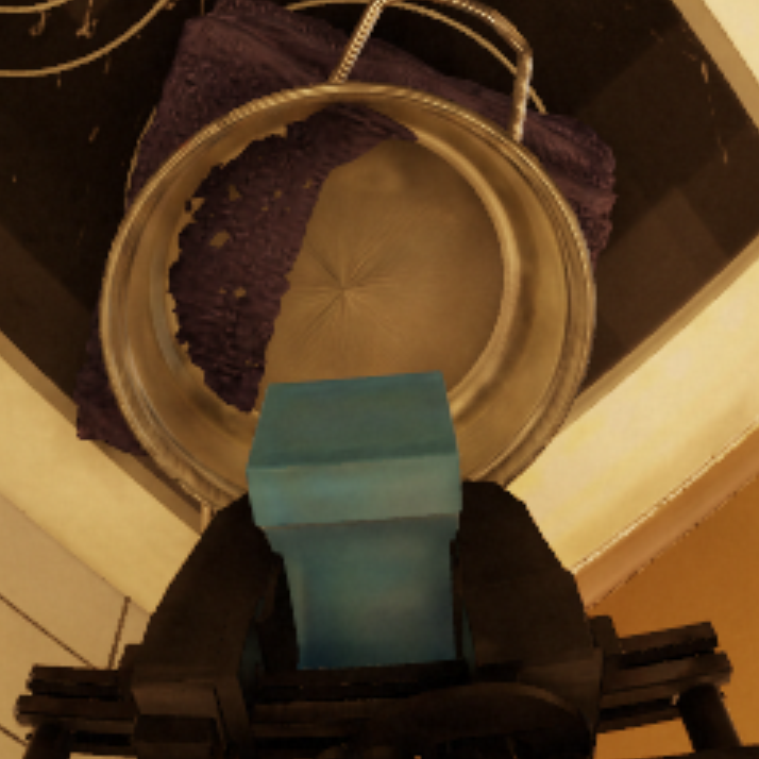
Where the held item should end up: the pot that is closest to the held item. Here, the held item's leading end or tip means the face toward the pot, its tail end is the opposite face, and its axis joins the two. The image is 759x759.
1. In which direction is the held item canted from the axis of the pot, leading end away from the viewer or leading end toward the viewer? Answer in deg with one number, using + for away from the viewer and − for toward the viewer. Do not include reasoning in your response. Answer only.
1

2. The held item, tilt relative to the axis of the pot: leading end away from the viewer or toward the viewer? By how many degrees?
1° away

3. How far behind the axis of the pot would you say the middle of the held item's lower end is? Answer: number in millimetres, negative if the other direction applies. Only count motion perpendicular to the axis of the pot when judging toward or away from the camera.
26.7

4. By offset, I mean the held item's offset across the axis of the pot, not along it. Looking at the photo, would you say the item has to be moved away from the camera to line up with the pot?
No

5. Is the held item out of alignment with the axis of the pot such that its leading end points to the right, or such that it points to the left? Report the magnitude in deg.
4° right

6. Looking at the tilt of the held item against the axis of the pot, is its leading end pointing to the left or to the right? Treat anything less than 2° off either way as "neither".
right

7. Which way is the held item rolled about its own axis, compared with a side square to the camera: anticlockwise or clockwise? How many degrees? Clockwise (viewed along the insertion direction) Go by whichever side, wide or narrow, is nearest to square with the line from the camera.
4° anticlockwise
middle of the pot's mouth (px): [352, 341]
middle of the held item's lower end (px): [369, 530]
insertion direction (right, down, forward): [-0.03, -0.28, 0.96]
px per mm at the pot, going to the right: 5.2
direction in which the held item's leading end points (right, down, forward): [0.05, -0.27, 0.96]
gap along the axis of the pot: 24.9 mm
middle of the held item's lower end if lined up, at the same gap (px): [362, 399]
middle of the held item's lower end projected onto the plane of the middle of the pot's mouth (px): [359, 459]
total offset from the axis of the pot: 26.7 mm
